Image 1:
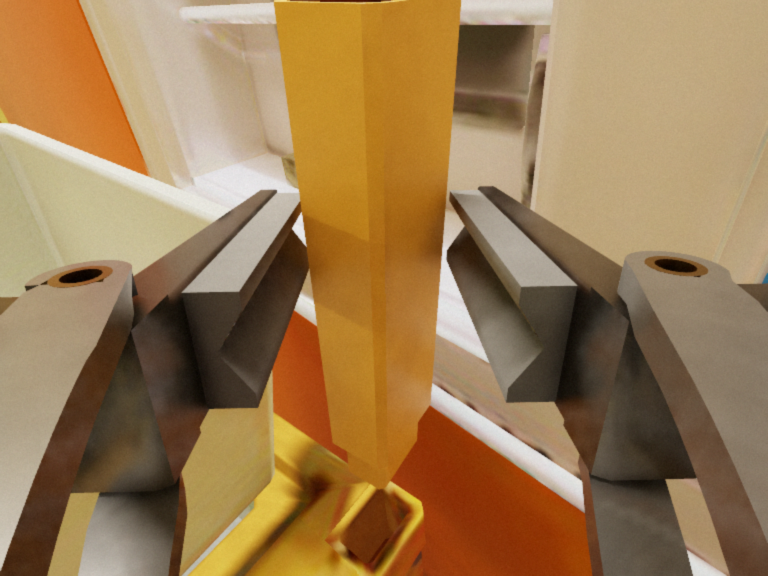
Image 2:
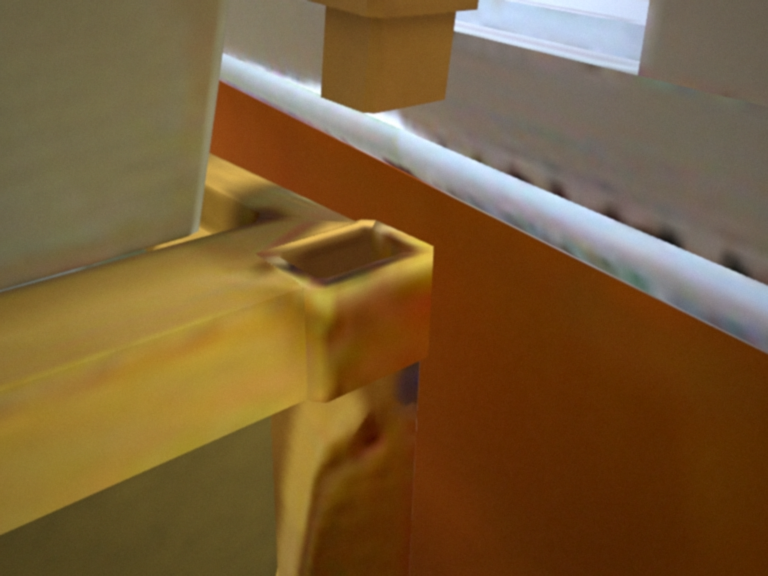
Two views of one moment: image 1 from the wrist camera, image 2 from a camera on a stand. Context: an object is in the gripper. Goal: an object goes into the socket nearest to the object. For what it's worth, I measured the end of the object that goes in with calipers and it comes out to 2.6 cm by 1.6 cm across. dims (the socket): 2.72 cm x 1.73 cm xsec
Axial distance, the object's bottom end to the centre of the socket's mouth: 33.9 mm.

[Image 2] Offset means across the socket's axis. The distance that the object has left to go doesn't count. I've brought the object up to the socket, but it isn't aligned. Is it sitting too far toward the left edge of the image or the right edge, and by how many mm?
The right edge, 8.4 mm

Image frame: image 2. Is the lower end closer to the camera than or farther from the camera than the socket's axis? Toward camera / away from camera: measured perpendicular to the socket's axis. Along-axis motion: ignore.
farther

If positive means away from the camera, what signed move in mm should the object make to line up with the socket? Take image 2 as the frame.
-7.1 mm

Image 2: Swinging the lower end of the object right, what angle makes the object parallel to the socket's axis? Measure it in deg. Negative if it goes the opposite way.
4

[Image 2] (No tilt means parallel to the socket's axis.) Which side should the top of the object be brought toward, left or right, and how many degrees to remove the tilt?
Left, 4°

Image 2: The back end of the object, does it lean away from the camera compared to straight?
No

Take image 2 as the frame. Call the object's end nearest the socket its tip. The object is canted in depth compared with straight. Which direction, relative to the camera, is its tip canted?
Away from the camera

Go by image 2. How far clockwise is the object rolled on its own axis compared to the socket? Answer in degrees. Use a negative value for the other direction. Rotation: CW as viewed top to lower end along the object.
-6
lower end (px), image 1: (383, 452)
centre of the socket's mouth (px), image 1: (374, 523)
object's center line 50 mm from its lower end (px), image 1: (381, 355)
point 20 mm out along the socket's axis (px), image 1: (369, 496)
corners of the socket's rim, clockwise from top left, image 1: (378, 485), (411, 508), (369, 567), (335, 538)
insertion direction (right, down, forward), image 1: [0.09, 0.82, 0.57]
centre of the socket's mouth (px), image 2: (345, 251)
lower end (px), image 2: (384, 97)
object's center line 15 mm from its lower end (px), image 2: (390, 26)
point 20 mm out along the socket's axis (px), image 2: (345, 168)
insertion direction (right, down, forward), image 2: [-0.02, 0.89, 0.45]
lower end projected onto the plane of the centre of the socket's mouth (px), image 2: (381, 240)
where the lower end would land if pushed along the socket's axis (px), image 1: (390, 501)

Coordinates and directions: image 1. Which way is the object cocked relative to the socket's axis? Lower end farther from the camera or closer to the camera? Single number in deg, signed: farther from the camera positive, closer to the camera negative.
2

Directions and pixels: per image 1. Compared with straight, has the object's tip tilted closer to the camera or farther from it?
Farther from the camera.
